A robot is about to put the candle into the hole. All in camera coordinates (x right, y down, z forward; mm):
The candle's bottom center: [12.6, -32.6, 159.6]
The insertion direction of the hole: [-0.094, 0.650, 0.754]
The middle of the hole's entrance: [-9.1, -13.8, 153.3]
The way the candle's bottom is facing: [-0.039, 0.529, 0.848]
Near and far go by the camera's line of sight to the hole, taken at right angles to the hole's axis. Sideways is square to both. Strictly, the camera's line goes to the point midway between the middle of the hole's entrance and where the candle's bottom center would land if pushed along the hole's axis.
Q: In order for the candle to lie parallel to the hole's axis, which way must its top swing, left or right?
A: Right
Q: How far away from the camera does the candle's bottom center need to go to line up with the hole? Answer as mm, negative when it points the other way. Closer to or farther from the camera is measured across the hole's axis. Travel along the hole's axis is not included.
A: -20.3
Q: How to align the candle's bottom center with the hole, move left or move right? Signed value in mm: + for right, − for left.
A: -19.1
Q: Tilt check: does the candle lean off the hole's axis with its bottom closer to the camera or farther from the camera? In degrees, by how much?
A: 9° farther
